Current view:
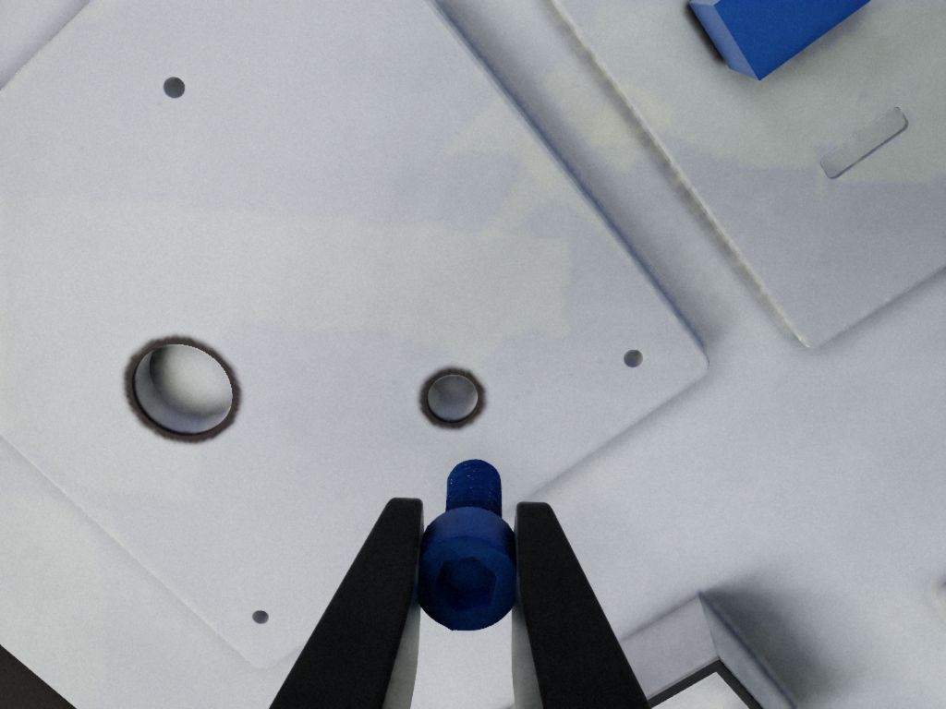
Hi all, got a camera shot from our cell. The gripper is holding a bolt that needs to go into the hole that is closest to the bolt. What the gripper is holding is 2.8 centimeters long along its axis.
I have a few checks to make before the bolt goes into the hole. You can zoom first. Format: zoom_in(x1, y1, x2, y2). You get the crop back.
zoom_in(300, 269, 740, 709)
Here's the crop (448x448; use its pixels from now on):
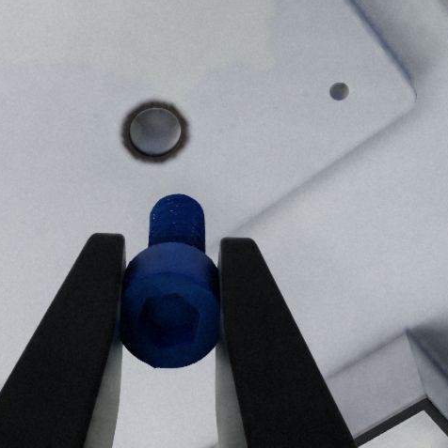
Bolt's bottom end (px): (177,217)
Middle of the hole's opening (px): (155,132)
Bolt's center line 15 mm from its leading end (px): (173,267)
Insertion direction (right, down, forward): [0.04, -0.37, 0.93]
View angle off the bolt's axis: 24.6 degrees
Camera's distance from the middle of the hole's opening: 16.5 cm
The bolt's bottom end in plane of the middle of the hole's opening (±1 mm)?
No
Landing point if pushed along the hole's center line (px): (184,121)
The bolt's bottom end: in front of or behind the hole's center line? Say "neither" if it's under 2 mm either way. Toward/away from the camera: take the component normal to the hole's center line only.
In front
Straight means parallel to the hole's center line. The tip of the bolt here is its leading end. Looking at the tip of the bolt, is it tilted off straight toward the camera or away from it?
Away
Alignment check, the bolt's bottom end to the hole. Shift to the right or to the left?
Left
